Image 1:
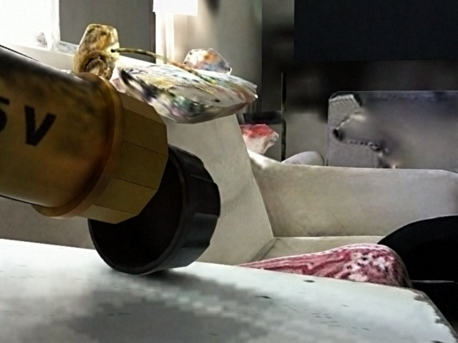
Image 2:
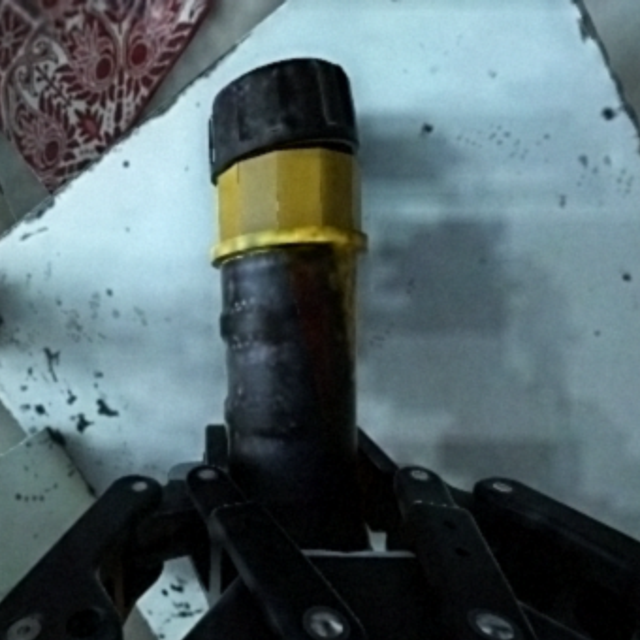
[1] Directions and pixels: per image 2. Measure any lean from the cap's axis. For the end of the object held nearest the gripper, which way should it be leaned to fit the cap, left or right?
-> right

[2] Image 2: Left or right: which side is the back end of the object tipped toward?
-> Left

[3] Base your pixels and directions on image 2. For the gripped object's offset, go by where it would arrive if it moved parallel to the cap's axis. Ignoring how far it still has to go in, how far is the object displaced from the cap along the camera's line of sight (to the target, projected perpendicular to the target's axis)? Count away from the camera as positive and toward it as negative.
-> -15.1 mm

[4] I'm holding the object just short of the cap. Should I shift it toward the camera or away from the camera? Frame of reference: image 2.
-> I should shift it away from the camera.

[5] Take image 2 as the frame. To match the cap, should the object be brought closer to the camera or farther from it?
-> Farther

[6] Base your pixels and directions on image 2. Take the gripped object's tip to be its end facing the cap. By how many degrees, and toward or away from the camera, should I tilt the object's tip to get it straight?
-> 5 degrees, toward the camera.

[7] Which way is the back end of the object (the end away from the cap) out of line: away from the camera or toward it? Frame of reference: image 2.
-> Toward it

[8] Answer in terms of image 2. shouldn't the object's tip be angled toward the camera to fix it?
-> yes
